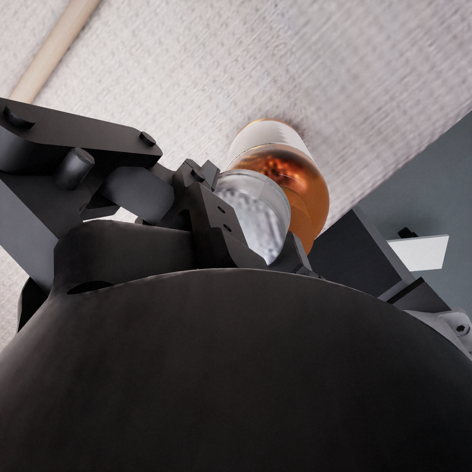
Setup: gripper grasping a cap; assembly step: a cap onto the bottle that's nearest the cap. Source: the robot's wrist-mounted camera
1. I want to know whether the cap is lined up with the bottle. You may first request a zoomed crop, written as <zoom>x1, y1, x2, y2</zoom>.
<zoom>130, 60, 390, 320</zoom>
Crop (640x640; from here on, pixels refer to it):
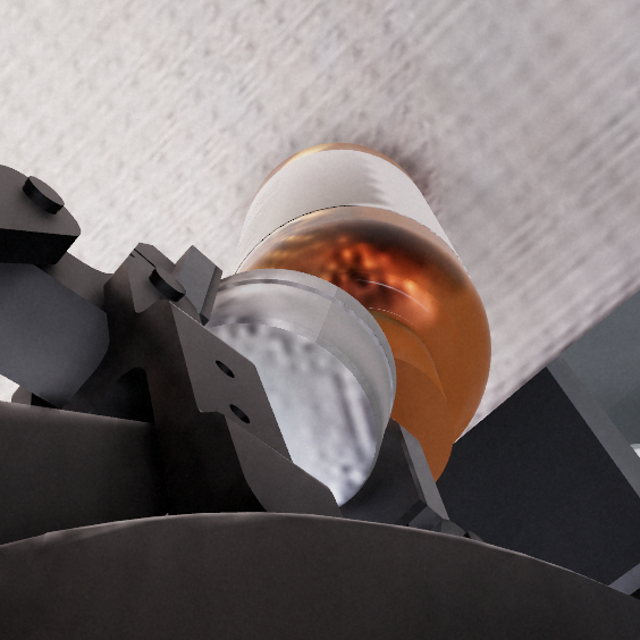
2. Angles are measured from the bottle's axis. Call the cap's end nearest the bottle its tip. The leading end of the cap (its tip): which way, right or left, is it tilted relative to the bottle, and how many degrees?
Right, 11.6°
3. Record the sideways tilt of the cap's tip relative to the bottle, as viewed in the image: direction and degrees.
Right, 11.6°
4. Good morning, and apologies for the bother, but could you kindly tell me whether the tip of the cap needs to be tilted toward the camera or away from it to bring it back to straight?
Away
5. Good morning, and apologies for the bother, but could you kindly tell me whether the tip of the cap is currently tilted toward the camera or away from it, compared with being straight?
Toward
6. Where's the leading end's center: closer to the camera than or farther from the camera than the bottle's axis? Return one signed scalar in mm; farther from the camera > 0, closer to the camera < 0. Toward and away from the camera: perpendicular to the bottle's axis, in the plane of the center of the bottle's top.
-17
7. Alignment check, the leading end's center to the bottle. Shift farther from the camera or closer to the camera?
farther
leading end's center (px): (280, 375)
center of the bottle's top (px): (362, 439)
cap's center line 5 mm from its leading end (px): (274, 389)
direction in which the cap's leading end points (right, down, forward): [0.19, -0.54, 0.82]
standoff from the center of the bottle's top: 5 mm
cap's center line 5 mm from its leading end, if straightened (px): (280, 385)
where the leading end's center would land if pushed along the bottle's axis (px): (279, 364)
